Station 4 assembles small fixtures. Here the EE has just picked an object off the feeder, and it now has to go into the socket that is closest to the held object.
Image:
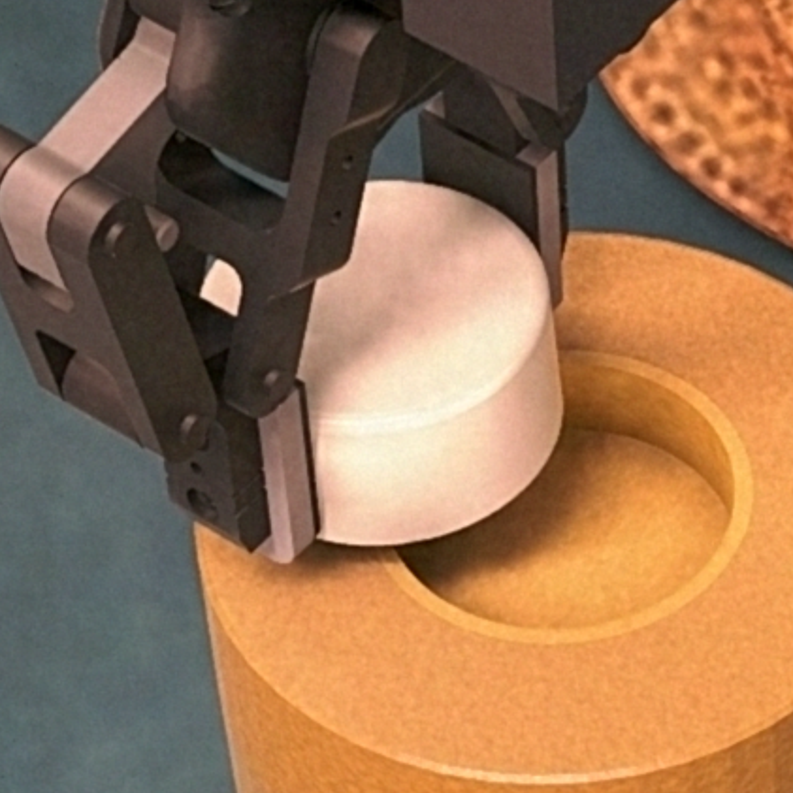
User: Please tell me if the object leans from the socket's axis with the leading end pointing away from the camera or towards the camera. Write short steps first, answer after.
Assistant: If it were straight, the object would be seen about 42° from end-on
It's seen about 45° from end-on
Its back end leans 45 - 42 = 3° away from the camera, so its leading end points towards the camera
=> towards
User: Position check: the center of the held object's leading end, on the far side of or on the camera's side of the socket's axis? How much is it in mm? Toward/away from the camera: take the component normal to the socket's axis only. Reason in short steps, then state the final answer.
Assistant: Leading end at (390, 419), socket at (559, 493)
Gap along the axis ≈ 10.6 mm
Pushed straight in, it lands at (395, 463)
Its miss has a component of 45.6 px away from the camera
Scale that way ≈ 4.76 px/mm
Offset = 45.6 / 4.76 = 9.6 mm
=> 9.6 mm to the far side
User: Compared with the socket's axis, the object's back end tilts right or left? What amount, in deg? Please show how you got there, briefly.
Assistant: Leading end at (390, 419)
20 mm back along its center line: (376, 329)
If it were straight, that would be at (380, 332)
The difference has a component of 3.6 px left
At about 6.51 px/mm, that's 3.6 / 6.51 = 0.6 mm
Its back end leans asin(0.6 / 20) = 2° that way, so its leading end points right
=> 2° left
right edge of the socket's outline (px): (734, 477)
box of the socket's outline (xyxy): [384, 363, 735, 629]
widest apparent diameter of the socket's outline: 352 px
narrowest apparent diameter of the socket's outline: 264 px
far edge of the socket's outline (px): (545, 364)
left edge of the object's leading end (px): (217, 438)
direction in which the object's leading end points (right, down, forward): [0.04, 0.67, 0.74]
